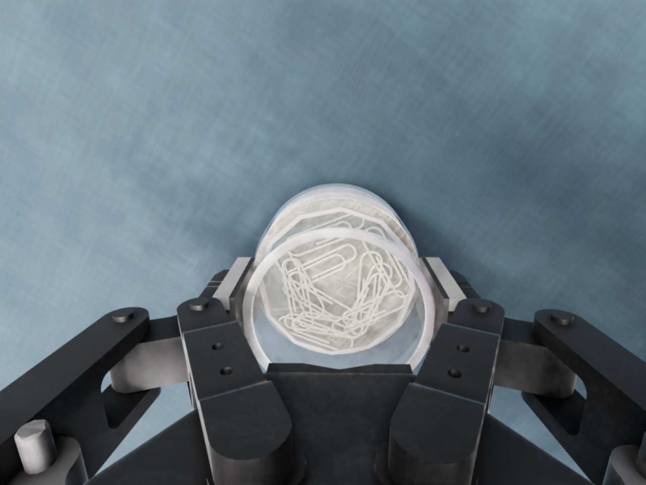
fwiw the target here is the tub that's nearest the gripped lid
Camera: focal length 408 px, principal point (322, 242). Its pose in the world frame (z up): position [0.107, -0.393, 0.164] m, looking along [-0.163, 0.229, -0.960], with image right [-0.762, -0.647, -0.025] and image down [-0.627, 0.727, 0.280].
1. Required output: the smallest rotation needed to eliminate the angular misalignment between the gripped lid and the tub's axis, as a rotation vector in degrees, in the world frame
[1, 1, 0]

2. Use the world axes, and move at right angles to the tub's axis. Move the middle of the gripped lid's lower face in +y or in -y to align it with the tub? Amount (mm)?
-y, 4.3 mm

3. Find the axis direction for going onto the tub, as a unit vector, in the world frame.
[0.00, 0.00, -1.00]

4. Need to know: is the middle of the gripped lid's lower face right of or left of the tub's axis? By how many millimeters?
right, 0.4 mm

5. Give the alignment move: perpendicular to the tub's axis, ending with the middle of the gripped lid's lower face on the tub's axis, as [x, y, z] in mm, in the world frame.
[4.5, -4.3, 0.0]

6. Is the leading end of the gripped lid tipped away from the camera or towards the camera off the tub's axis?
towards

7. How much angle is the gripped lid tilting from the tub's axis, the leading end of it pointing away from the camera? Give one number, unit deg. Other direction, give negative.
-2

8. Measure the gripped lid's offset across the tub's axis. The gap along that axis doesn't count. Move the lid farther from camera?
No

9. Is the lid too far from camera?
Yes

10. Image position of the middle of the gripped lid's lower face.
(338, 304)

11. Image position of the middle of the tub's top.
(336, 285)

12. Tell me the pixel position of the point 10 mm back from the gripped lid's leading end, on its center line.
(338, 318)

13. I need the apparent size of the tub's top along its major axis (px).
158 px

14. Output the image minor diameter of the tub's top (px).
145 px

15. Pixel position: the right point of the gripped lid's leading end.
(427, 302)

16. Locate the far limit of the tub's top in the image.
(337, 355)

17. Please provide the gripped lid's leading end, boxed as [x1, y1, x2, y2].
[250, 218, 427, 379]

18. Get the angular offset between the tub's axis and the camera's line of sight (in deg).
22 degrees

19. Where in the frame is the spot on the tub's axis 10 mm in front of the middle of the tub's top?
(336, 296)

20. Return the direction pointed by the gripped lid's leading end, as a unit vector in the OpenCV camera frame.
[0.03, -0.31, 0.95]

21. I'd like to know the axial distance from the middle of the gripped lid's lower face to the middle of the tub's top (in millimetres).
2.0 mm

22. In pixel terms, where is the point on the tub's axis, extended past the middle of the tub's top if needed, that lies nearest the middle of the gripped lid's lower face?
(336, 287)

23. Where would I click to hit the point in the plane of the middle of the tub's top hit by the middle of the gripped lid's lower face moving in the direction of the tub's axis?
(337, 301)
